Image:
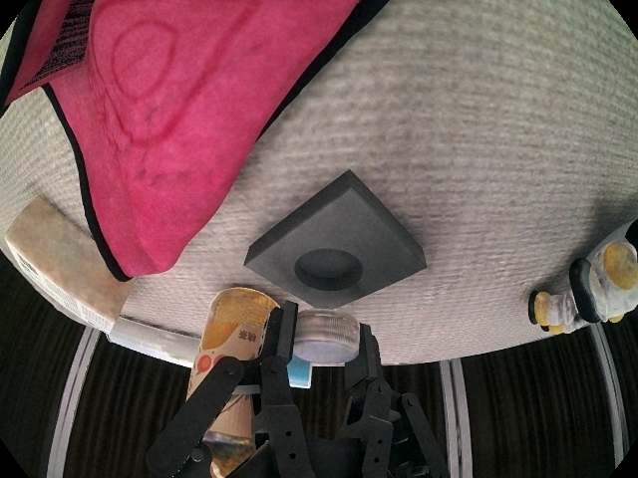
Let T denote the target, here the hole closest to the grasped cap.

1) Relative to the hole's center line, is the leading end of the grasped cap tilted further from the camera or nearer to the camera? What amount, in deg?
0 deg
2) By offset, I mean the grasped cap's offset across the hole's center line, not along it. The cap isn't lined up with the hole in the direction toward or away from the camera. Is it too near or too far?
Too far
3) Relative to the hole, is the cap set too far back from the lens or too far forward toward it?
Too far back from the lens, 14.7 mm.
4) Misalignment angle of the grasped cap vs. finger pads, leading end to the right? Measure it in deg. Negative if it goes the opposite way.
-1
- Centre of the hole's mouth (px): (328, 272)
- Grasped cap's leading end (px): (324, 325)
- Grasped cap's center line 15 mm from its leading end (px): (322, 349)
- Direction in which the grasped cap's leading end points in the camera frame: [0.09, -0.70, 0.71]
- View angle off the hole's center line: 52 deg
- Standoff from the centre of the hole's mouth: 27.8 mm
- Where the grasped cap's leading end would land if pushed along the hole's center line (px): (327, 286)
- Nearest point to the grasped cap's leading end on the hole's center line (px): (326, 313)
